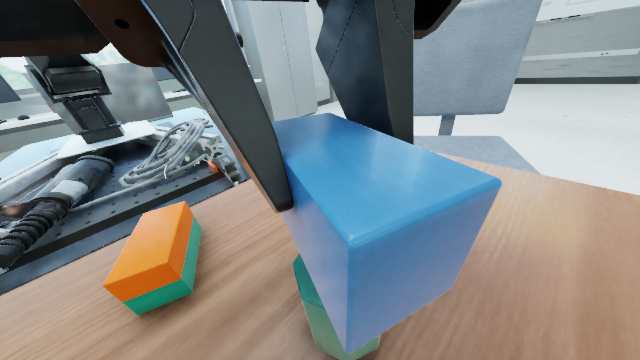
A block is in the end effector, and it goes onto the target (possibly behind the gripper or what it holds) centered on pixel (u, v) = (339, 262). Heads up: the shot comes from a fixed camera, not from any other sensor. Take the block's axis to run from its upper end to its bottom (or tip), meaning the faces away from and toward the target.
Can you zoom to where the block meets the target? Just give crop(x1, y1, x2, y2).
crop(180, 40, 500, 360)
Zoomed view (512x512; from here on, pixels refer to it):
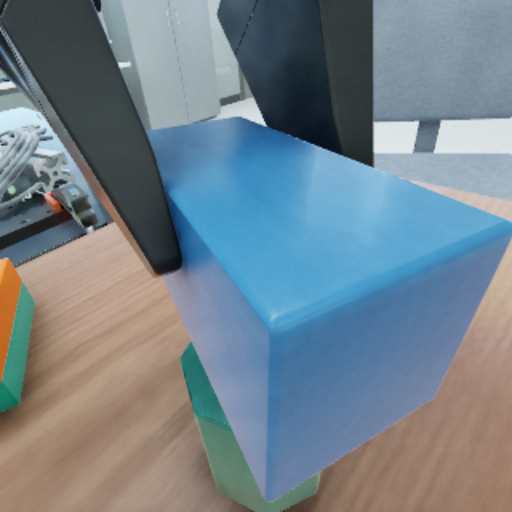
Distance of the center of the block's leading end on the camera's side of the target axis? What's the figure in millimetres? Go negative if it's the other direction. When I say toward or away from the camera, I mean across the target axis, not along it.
2.7
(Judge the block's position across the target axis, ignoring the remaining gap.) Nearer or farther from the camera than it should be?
nearer
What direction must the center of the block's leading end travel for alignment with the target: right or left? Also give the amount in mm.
0.2 mm left
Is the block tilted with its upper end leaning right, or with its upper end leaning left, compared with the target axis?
Right
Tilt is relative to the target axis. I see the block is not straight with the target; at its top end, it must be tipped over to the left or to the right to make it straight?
It must be tipped to the left.
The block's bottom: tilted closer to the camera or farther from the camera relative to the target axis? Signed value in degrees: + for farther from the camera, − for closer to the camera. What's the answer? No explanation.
-1
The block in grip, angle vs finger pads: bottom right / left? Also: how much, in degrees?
0 degrees
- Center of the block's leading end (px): (249, 300)
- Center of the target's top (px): (254, 355)
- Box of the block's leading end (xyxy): [147, 219, 436, 508]
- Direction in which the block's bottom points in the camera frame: [0.05, 0.86, 0.51]
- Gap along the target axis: 21.1 mm
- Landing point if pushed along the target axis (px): (256, 365)
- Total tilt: 4 degrees
